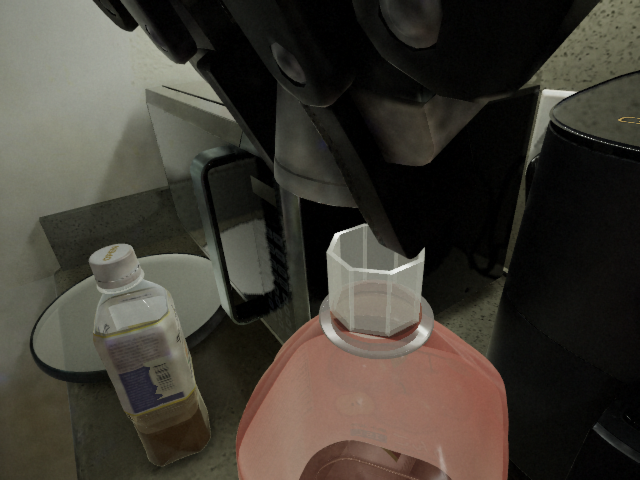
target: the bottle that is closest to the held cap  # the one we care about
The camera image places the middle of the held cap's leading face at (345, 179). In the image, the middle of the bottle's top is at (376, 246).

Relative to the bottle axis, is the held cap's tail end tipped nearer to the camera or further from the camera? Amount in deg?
further, 1°

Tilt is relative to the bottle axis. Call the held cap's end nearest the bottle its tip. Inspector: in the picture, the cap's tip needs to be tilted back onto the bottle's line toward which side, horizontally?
Right

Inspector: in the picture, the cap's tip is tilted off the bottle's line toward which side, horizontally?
Left

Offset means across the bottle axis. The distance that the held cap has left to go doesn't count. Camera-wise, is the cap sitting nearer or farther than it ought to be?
nearer

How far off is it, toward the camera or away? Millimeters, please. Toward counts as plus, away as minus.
+7.3 mm

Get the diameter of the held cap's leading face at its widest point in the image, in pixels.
144 px

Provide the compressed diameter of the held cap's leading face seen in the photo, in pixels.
50 px

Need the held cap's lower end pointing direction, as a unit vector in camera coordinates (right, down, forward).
[-0.07, 0.87, 0.48]

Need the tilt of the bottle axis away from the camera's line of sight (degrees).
60°

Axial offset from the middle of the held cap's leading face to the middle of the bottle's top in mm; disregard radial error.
21.2 mm

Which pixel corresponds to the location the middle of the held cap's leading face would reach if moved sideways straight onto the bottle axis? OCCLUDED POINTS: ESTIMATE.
(377, 167)

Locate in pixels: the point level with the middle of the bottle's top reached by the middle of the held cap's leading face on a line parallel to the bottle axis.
(347, 261)
